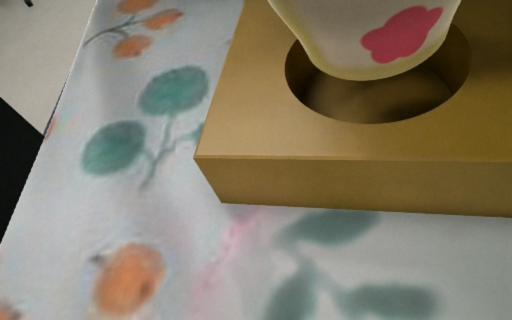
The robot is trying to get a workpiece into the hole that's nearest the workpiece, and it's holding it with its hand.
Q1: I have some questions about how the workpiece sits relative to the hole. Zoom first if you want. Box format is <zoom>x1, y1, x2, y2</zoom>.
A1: <zoom>200, 0, 510, 310</zoom>
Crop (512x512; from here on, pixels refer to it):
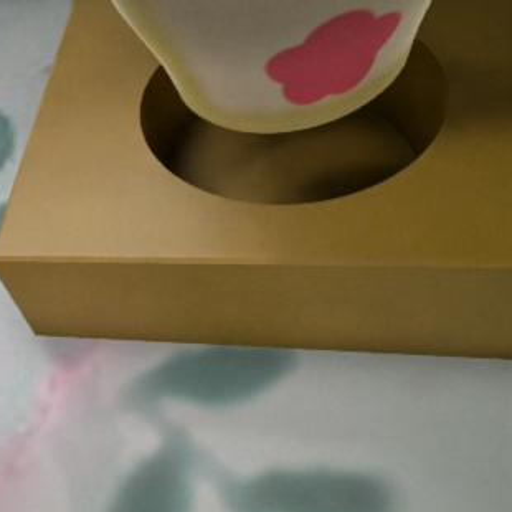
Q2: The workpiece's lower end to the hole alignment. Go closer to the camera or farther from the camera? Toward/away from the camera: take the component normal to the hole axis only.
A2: closer
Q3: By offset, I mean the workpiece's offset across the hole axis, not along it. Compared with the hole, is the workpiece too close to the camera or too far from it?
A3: Too far
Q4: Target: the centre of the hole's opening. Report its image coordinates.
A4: [283, 93]
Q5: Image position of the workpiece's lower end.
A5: [285, 57]
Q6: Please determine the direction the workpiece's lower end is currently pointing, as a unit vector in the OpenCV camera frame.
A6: [0.31, 0.57, 0.76]
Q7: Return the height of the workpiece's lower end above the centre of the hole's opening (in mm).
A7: 7.0
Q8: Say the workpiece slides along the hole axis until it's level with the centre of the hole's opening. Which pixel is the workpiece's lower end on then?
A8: [284, 88]
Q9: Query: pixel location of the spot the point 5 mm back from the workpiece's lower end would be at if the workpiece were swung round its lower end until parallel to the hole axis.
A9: [286, 33]
